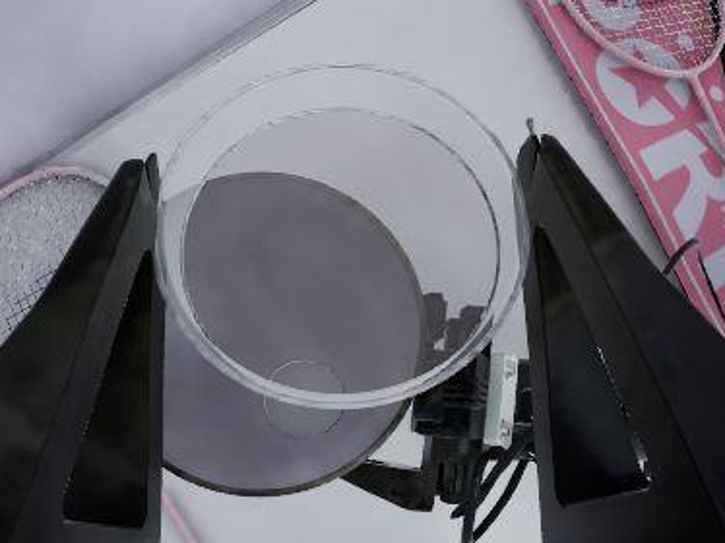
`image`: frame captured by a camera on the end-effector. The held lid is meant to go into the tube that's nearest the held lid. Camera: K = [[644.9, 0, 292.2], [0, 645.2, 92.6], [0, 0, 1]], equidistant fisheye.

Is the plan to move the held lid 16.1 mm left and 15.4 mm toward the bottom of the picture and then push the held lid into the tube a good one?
Not yet. Swing the held lid's top 6° toward the bottom of the picture, pivoting on its lower end. Then make that move, and guide it straight in.
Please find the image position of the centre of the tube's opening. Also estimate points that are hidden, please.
(255, 328)
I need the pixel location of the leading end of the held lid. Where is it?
(340, 243)
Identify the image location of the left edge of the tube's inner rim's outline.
(98, 322)
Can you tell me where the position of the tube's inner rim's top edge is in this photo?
(258, 176)
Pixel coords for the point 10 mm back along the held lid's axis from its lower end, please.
(340, 222)
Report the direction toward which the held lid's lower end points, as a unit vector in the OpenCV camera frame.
[0.06, 0.58, 0.81]
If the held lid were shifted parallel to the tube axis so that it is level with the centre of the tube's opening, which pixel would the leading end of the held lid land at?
(339, 250)
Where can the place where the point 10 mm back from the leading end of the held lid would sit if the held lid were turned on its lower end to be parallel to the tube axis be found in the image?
(341, 227)
